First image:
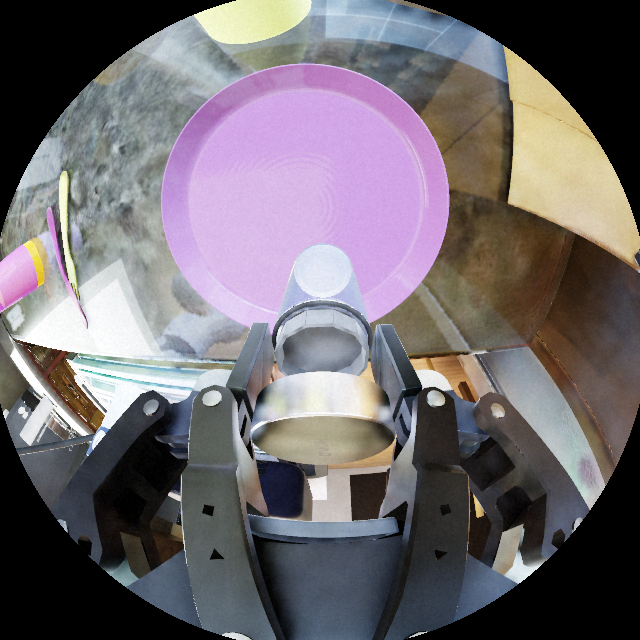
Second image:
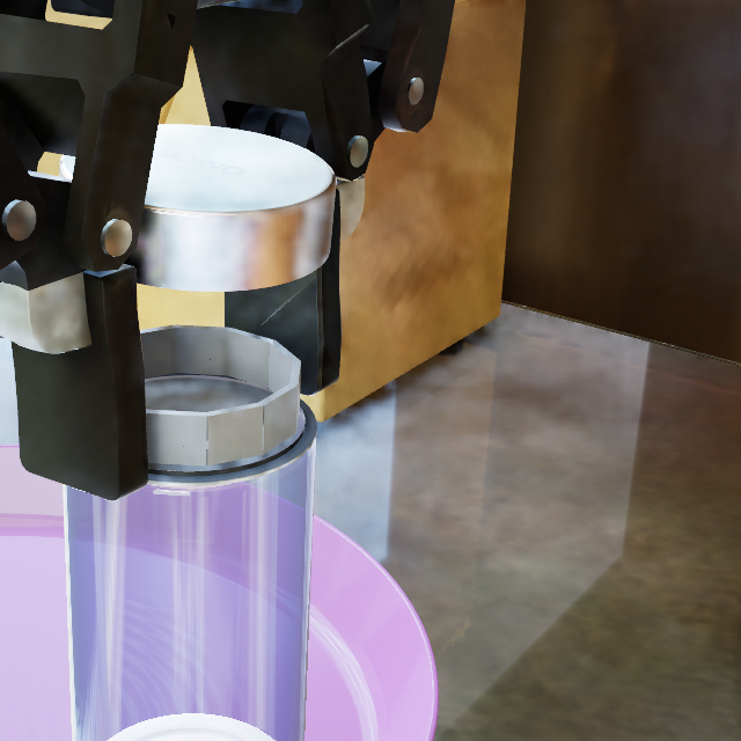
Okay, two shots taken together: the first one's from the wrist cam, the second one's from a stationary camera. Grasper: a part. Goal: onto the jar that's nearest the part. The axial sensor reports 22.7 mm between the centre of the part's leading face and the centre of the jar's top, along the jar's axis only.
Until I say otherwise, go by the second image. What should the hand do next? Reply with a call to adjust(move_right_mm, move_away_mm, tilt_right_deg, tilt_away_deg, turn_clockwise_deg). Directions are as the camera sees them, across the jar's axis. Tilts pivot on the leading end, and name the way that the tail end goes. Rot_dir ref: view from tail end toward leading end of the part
adjust(-0.8, 0.2, -3, 2, 0)
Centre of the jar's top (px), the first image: (322,361)
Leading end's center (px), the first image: (322,411)
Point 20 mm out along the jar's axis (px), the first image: (321,404)
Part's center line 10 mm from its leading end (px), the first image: (322,439)
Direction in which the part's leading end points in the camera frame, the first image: [0.01, -0.62, 0.78]
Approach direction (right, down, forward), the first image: [0.01, -0.58, 0.82]
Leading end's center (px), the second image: (195,239)
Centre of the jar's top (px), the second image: (190,367)
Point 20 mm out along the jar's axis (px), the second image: (190,254)
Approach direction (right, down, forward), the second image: [-0.05, 0.91, 0.41]
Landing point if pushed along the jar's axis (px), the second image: (195,367)
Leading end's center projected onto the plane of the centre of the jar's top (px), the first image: (323,362)

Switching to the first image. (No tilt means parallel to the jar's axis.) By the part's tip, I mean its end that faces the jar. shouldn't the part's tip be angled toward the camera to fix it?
no

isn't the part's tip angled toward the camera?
yes
